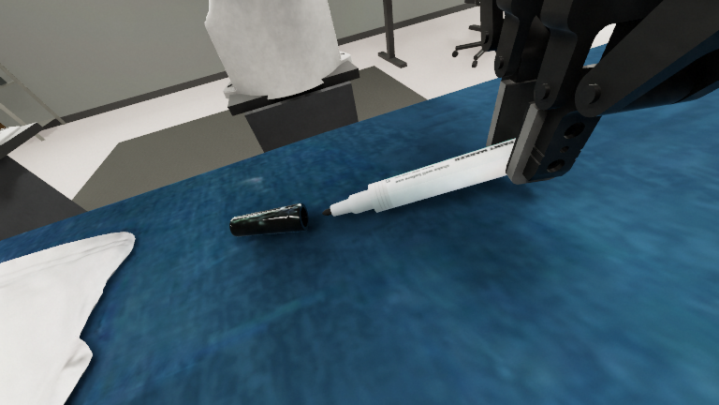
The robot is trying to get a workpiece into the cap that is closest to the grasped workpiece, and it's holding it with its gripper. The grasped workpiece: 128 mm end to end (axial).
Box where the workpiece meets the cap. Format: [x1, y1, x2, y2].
[280, 160, 380, 260]
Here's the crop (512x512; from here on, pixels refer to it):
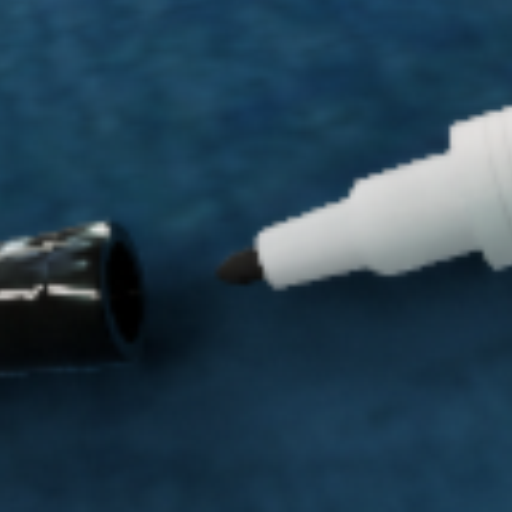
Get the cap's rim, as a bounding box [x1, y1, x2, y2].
[106, 241, 141, 342]
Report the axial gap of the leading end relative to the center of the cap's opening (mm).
10.3 mm
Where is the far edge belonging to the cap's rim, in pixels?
(140, 289)
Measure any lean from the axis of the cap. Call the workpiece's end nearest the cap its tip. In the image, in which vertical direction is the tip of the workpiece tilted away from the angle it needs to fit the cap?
Down
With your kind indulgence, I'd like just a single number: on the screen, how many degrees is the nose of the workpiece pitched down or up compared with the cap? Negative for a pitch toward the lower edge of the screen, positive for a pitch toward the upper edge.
-8°
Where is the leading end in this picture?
(218, 275)
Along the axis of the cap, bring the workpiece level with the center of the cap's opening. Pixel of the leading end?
(133, 287)
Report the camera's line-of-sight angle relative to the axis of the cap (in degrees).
72 degrees
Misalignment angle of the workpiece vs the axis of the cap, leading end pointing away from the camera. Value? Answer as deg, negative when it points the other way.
8
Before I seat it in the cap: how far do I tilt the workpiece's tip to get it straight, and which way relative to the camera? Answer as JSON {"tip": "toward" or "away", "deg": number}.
{"tip": "toward", "deg": 8}
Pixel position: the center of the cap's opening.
(124, 292)
